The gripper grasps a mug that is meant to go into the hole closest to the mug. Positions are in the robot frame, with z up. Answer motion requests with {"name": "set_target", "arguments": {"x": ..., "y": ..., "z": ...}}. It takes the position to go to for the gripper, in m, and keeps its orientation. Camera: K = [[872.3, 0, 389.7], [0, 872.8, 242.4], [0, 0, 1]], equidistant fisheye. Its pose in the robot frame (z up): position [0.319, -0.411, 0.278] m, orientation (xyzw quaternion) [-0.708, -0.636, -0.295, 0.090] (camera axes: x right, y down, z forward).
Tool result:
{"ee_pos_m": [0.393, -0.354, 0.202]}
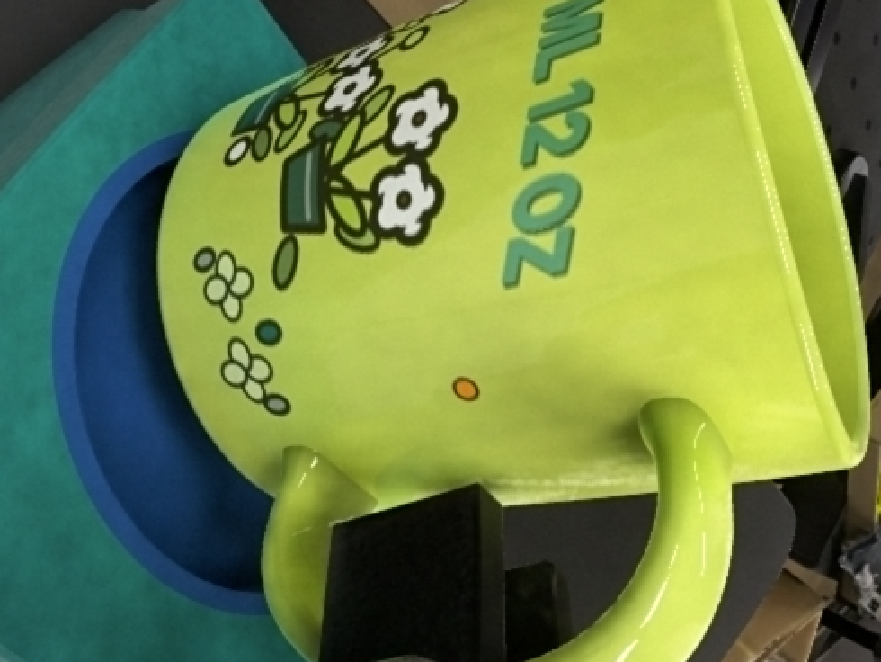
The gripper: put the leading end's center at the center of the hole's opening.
{"name": "set_target", "arguments": {"x": 0.403, "y": -0.367, "z": 0.205}}
